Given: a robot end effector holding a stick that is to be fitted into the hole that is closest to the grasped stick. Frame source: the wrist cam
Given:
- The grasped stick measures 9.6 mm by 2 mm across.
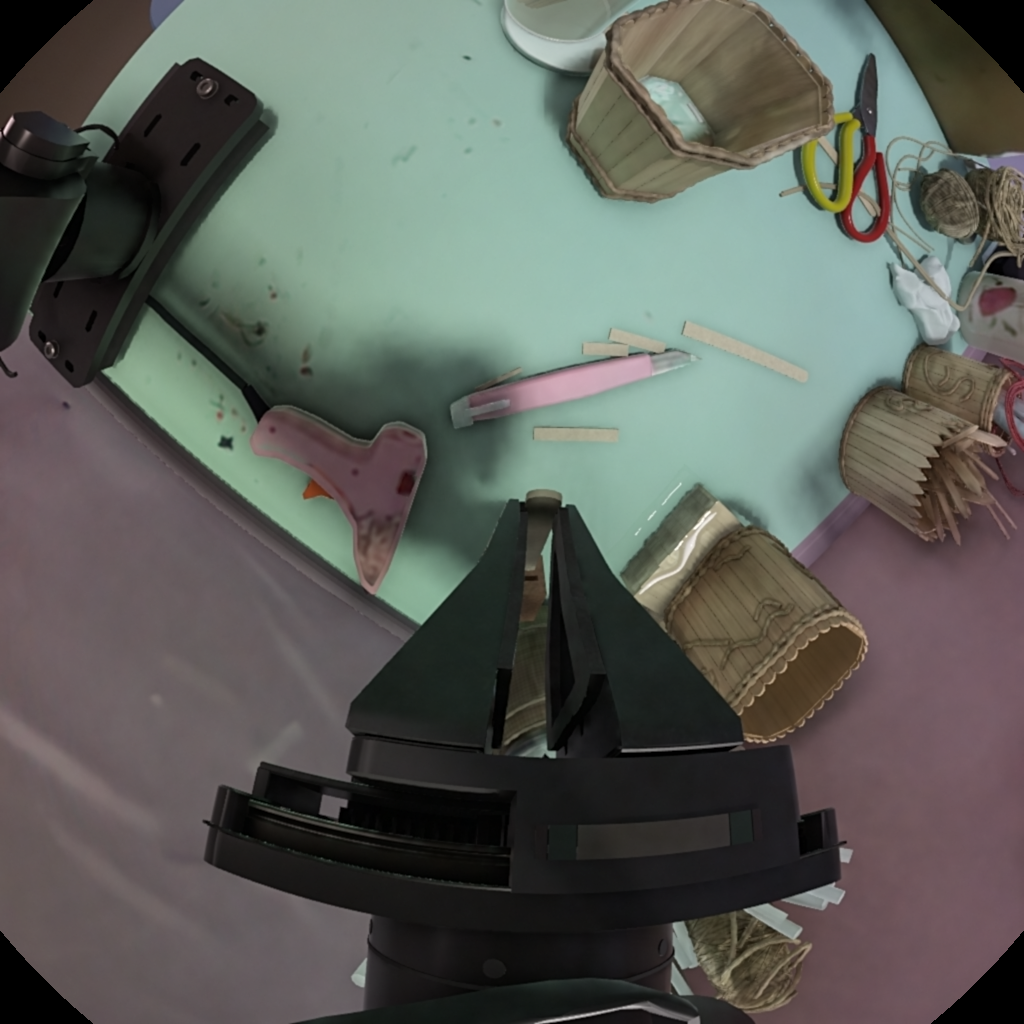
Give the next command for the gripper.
Swing the stick's tail end 15° to the far side, pivoting on its leading end. Turn it 7° counterclockwise, as seen from its tail end. Move the stick 3.7 mm right and 5.8 mm to the far side. Then slide it straight in.
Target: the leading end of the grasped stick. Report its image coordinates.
(524, 568)
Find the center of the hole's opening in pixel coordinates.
(528, 578)
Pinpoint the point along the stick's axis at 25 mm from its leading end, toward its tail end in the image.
(527, 558)
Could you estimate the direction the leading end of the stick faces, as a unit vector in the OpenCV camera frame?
[-0.02, 0.29, 0.96]
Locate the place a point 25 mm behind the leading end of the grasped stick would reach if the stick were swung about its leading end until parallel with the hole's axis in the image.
(532, 545)
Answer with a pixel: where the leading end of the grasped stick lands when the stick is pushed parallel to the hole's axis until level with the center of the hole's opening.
(518, 585)
